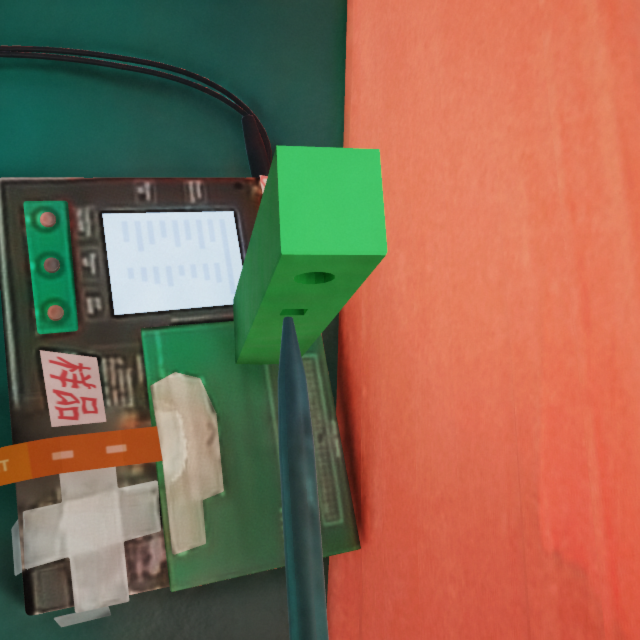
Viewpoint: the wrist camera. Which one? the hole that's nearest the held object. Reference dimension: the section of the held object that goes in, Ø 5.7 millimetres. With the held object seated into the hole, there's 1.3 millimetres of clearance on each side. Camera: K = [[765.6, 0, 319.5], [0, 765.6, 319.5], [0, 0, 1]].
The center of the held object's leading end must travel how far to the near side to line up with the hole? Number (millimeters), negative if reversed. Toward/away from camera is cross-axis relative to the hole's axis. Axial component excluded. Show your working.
Leading end at (288, 317), hole at (314, 278)
Gap along the axis ≈ 6.9 mm
Pushed straight in, it lands at (286, 283)
Its miss has a component of 4.1 px to the far side
Scale that way ≈ 1.43 px/mm
Offset = 4.1 / 1.43 = 2.9 mm
Answer: +2.9

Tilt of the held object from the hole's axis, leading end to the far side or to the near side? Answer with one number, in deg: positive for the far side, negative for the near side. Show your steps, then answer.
Leading end at (288, 317)
50 mm back along its center line: (305, 586)
If it were straight, that would be at (300, 585)
The difference has a component of 3.1 px to the near side
At about 0.59 px/mm, that's 3.1 / 0.59 = 5.3 mm
Its tail end leans asin(5.3 / 50) = 6° that way, so its leading end points to the far side
Answer: +6

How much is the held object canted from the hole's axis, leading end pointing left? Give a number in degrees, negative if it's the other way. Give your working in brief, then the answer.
Leading end at (288, 317)
50 mm back along its center line: (305, 586)
If it were straight, that would be at (300, 585)
The difference has a component of 5.8 px right
At about 5.62 px/mm, that's 5.8 / 5.62 = 1.0 mm
Its tail end leans asin(1.0 / 50) = 1° that way, so its leading end points left
Answer: +1
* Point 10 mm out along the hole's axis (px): (316, 328)
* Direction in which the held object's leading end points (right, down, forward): [-0.08, -0.94, 0.33]
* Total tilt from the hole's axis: 6 deg
